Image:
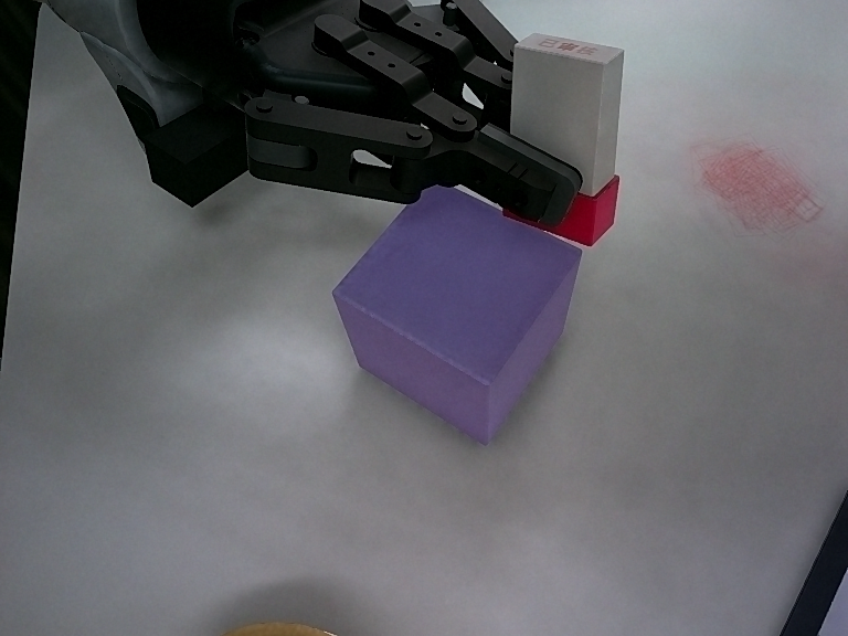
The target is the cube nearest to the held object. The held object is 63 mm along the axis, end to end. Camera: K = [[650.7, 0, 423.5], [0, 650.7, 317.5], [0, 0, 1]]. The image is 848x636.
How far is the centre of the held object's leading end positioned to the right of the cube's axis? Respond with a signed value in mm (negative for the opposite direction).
36

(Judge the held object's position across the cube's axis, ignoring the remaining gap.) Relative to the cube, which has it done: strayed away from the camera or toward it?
away

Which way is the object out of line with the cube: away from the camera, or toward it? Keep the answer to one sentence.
It is out of line away from the camera.

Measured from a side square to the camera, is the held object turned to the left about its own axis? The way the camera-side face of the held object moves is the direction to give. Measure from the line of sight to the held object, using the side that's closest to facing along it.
Yes

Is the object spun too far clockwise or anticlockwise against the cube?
clockwise

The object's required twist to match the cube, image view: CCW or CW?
CCW

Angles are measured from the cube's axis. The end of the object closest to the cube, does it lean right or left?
It leans right.

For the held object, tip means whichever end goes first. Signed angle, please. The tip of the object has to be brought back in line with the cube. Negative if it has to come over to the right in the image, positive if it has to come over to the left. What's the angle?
3°

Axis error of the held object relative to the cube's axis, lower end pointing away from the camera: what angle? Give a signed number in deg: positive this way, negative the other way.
-18

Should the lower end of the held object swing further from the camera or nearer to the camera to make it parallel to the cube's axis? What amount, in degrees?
18° further

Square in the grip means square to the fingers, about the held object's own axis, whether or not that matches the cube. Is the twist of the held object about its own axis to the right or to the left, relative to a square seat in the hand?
Left

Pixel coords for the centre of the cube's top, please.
(457, 270)

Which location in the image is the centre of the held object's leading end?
(557, 219)

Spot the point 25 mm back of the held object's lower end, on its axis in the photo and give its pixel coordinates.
(560, 158)

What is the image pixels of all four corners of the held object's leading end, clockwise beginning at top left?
(501, 215), (527, 194), (614, 223), (590, 247)

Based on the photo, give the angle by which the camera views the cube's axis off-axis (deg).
33

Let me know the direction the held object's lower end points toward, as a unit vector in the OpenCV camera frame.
[0.09, 0.73, 0.68]

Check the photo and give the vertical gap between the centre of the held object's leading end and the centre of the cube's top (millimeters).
9

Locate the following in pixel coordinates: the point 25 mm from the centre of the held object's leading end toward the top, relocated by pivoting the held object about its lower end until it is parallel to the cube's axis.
(564, 173)

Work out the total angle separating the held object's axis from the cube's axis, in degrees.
18
